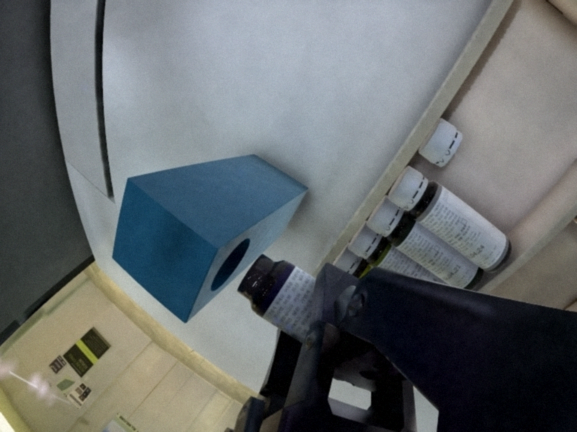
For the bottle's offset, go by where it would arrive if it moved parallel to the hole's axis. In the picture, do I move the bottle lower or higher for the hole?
Move it lower in the picture.
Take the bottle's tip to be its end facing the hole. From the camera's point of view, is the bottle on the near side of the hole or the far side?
The near side.
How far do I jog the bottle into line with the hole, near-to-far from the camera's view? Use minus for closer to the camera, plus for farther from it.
+10.0 mm
